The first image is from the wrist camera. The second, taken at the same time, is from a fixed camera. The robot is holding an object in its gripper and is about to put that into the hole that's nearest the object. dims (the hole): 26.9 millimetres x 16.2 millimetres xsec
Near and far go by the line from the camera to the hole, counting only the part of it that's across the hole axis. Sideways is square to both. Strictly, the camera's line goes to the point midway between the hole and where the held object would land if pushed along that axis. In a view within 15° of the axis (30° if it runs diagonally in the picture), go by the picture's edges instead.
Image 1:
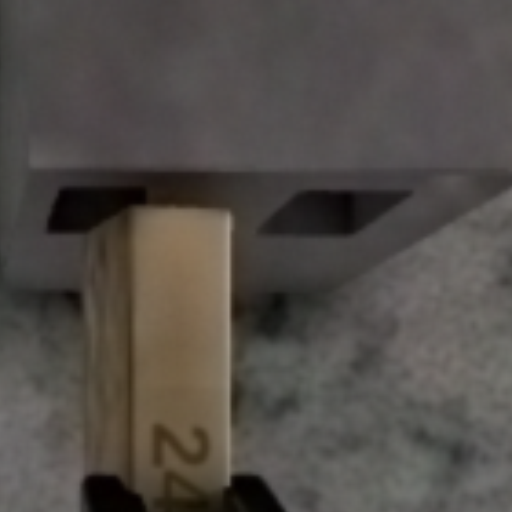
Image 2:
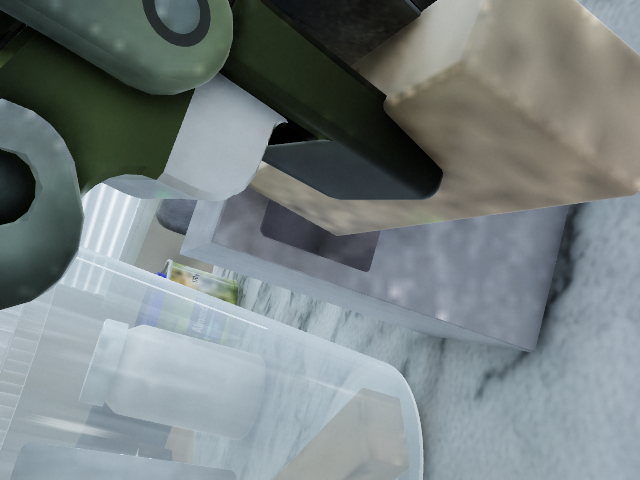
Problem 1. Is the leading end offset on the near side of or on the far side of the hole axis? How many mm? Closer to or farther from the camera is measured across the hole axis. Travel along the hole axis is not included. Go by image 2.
2.9 mm to the near side
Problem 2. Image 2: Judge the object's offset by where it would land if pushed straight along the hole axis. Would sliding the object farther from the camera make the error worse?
No
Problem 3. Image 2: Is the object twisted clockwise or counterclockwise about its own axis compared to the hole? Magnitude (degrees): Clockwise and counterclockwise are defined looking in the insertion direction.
8° clockwise
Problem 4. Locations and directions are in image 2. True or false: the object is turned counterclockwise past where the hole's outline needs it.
False
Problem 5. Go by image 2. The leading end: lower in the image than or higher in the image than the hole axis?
Higher
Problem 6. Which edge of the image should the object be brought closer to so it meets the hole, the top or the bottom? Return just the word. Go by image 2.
bottom
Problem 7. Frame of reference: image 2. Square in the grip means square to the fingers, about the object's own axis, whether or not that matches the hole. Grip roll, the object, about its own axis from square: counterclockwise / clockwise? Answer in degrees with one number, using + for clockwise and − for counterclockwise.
7
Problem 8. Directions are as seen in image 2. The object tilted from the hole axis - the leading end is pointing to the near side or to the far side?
Near side
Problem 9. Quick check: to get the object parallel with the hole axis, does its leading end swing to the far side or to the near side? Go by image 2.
Far side
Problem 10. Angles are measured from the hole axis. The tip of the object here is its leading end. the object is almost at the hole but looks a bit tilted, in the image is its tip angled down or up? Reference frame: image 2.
its tip is angled up.
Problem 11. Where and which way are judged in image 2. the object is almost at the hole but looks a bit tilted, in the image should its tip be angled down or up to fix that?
its tip should be angled down.
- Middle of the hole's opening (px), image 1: [106, 212]
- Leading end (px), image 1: [152, 221]
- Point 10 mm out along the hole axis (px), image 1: [106, 280]
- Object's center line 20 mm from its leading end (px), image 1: [150, 364]
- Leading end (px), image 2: [303, 181]
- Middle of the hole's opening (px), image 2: [325, 219]
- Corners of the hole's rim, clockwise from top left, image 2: [280, 163], [388, 205], [368, 273], [257, 234]
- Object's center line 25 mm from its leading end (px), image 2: [356, 163]
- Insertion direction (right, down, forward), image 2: [-0.33, 0.06, 0.94]
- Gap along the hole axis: 3.4 mm
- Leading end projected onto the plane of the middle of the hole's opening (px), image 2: [298, 183]
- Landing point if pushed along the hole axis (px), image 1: [152, 197]
